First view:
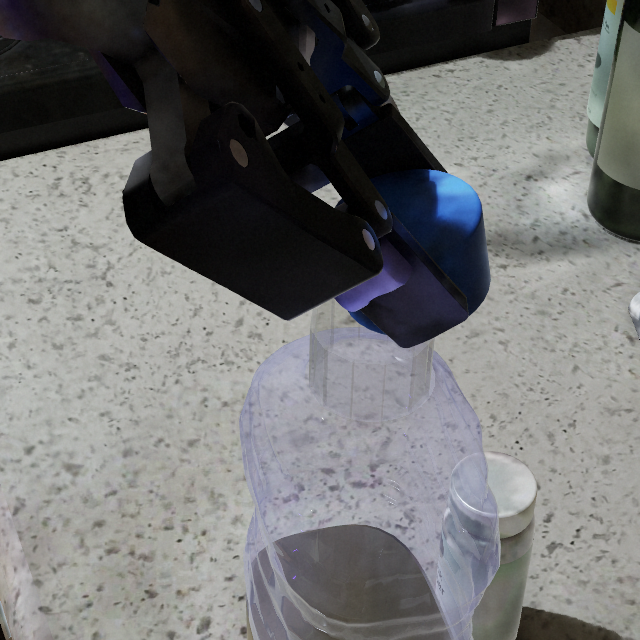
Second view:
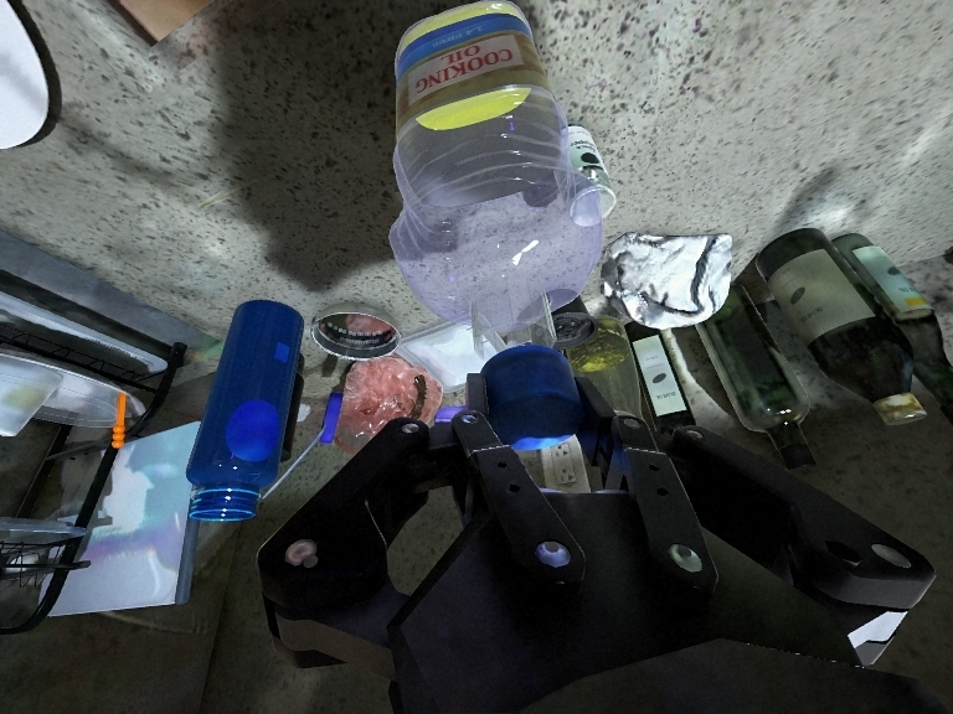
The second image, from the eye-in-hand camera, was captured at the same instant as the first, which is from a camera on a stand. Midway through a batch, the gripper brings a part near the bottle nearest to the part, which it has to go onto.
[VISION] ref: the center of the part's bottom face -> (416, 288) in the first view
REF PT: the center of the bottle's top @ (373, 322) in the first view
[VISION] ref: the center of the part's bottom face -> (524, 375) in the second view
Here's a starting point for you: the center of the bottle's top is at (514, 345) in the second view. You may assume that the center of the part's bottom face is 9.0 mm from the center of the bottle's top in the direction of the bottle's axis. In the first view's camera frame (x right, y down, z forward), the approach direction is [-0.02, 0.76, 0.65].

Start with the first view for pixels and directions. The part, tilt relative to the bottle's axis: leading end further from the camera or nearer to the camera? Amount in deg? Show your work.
Leading end at (416, 288)
20 mm back along its center line: (406, 233)
If it were straight, that would be at (421, 230)
The difference has a component of 2.4 px nearer to the camera
At about 2.17 px/mm, that's 2.4 / 2.17 = 1.1 mm
Its back end leans asin(1.1 / 20) = 3° that way, so its leading end points further from the camera
Answer: 3° further

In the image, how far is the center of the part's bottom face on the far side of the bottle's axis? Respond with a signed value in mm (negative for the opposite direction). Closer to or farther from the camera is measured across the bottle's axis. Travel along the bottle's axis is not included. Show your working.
The first view: leading end at (416, 288), bottle at (373, 322)
The second view: leading end at (524, 375), bottle at (514, 345)
Let g be the gap along the axis, d the offset away from the first view's camera, and s the offset to the right in the first view
s ≈ 11.5 mm
In the first view it looks 10.4 mm out along the axis: 0.76 g + 0.65 d - 0.01 s = 10.4
In the second view it looks 2.0 mm across the axis (right is positive): 0.95 d - 0.3 s = 2.0
Solving: g = 8.9 mm, d = 5.7 mm
Answer: 5.7

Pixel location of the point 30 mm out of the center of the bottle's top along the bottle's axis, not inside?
(378, 237)

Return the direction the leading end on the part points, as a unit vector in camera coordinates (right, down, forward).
[0.18, 0.73, 0.66]

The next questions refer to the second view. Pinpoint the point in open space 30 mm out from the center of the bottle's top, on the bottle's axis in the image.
(524, 408)

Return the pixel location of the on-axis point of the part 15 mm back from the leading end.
(528, 402)

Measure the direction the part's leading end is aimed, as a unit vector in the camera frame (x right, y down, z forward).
[-0.05, -0.74, 0.67]

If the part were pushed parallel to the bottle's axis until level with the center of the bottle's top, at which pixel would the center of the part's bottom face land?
(521, 358)

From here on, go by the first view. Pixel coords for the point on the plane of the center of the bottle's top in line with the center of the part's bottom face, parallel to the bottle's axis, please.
(414, 312)
